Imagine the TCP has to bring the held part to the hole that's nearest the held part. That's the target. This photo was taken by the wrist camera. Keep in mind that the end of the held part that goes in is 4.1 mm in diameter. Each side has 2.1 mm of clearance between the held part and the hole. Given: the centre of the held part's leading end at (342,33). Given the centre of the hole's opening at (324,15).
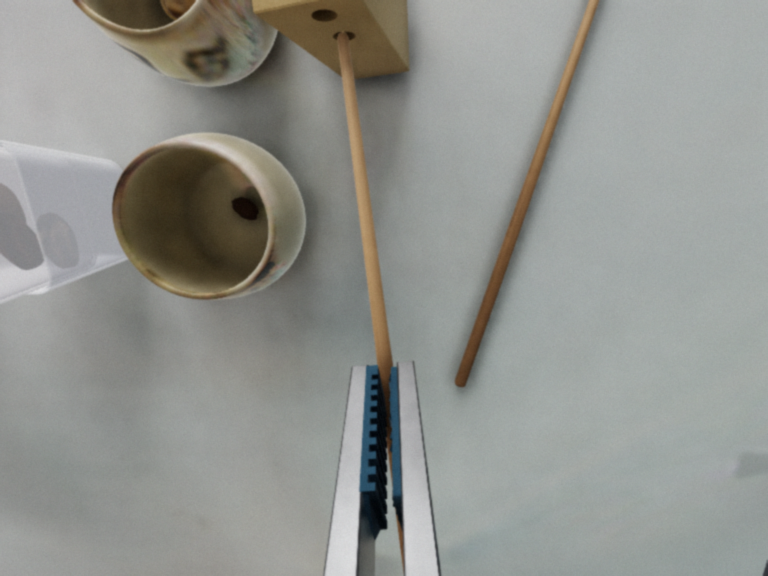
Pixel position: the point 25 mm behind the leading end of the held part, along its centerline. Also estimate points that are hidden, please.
(352,111)
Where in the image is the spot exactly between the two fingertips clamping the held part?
(386,387)
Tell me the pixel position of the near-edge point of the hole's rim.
(323,9)
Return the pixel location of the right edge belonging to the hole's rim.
(337,15)
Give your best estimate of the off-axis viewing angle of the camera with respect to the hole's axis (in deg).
68
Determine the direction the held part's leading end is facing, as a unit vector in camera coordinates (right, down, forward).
[-0.13, -0.99, -0.12]
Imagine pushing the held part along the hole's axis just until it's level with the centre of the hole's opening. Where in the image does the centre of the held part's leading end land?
(341,18)
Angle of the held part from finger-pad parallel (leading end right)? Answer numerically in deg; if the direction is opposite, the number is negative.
-1
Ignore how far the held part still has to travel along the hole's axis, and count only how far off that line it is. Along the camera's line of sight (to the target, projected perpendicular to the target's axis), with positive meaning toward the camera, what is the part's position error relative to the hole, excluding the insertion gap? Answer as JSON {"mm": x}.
{"mm": -2}
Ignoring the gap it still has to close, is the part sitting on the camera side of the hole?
No
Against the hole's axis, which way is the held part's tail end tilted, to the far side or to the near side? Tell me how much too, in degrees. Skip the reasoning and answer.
10 deg to the near side
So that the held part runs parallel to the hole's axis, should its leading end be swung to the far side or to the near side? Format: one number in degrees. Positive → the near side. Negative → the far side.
10
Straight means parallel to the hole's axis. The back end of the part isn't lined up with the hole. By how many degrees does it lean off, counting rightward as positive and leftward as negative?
+3°
